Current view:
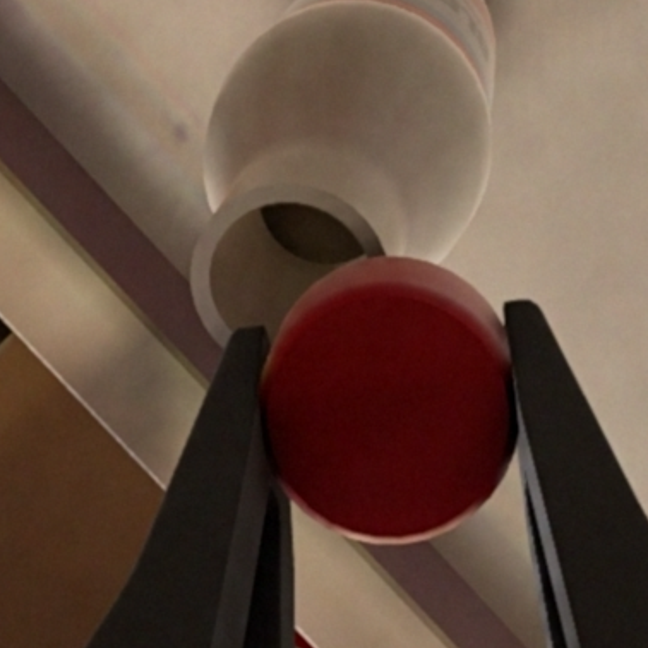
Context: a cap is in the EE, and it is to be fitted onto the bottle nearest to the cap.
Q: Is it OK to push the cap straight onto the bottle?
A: Not yet. Tilt the cap's rear end 10° away from the viewer, pivoting on its leading end. Move the cap 13.1 mm to the left and 4.9 mm toward the viewer. Then push it straight on.
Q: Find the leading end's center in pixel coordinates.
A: (392, 378)
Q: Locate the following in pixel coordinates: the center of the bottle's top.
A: (290, 281)
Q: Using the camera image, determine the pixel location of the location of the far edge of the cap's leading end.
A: (356, 496)
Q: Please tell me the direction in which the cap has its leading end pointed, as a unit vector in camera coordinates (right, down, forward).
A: [0.04, 0.00, 1.00]
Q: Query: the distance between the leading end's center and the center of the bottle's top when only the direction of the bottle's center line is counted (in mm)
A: 4.5 mm
